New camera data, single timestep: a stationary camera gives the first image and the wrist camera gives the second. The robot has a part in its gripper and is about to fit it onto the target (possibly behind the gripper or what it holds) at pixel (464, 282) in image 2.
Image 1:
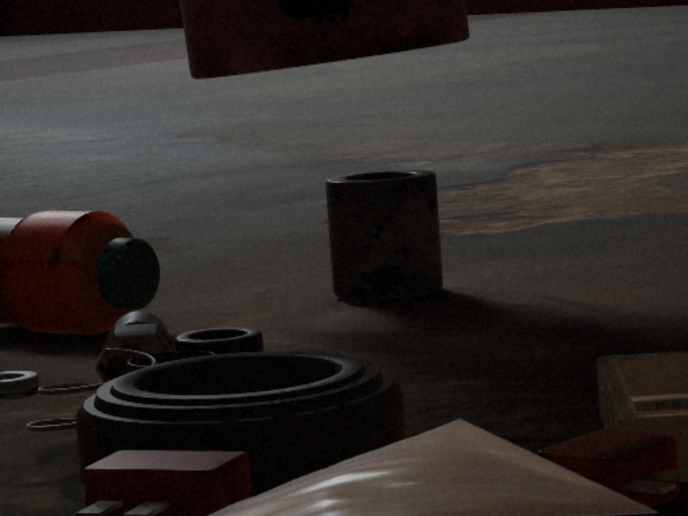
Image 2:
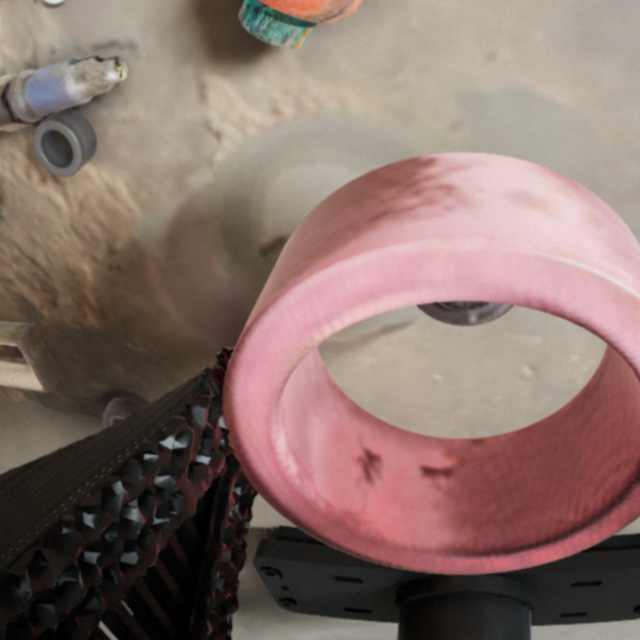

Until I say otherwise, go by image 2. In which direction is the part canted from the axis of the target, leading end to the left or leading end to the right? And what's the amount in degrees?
Left, 1°

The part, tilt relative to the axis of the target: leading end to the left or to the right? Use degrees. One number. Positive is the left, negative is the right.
+1

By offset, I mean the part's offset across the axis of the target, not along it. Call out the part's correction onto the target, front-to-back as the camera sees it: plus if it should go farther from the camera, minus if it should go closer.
+10.4 mm

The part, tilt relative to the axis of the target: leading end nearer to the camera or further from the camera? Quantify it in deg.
Further, 4°

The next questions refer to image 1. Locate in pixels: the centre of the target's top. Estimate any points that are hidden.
(380, 175)

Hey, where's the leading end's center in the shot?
(330, 59)

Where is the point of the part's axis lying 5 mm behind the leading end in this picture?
(327, 39)

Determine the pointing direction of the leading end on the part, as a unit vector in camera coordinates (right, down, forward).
[0.14, 0.98, 0.10]

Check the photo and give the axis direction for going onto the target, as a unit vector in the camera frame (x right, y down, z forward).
[0.07, 0.99, 0.13]

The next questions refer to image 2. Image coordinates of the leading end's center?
(462, 335)

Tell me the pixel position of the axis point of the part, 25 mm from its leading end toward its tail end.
(462, 437)

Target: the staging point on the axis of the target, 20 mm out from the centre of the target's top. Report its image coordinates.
(463, 341)

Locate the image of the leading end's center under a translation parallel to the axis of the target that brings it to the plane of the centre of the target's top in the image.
(464, 244)

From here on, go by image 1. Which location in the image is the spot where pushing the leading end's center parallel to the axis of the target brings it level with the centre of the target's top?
(339, 178)
